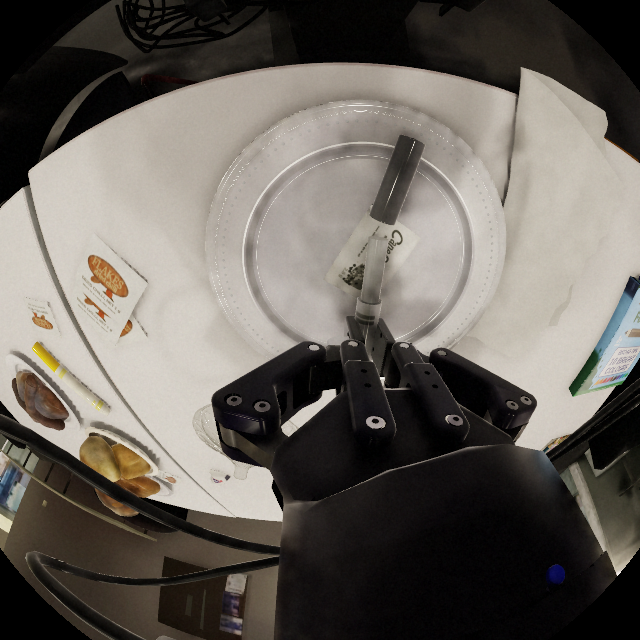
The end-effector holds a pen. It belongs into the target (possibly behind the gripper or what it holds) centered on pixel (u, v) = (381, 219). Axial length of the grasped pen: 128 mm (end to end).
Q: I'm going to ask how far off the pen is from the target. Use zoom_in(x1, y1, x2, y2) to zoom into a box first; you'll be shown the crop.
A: zoom_in(310, 190, 440, 320)
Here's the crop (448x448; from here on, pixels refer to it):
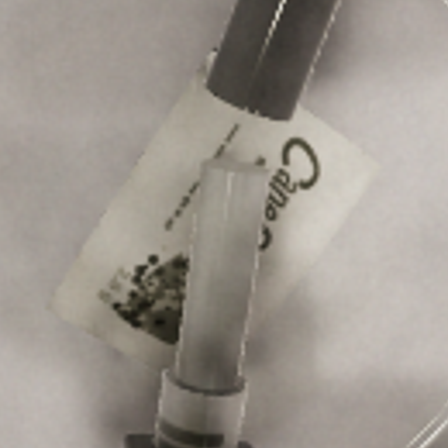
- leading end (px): x=235, y=166
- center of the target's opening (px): x=248, y=101
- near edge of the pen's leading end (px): x=232, y=172
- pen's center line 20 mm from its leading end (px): x=219, y=287
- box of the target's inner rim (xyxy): [205, 83, 290, 121]
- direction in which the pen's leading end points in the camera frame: [0.06, -0.88, -0.48]
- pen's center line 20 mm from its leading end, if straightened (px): x=191, y=275
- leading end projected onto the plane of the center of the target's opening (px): x=259, y=108
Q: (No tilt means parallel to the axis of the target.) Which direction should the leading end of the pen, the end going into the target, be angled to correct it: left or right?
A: right
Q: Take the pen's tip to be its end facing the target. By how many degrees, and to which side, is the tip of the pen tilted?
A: 14° to the left
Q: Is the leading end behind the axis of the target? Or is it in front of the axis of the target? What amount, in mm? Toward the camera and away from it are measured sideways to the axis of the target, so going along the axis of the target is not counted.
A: Unclear from this view: probably between 12.0 mm in front and 0.0 mm. A closer look or another angle would help.
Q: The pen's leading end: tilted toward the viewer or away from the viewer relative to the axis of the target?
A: away
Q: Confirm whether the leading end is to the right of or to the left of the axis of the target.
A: right
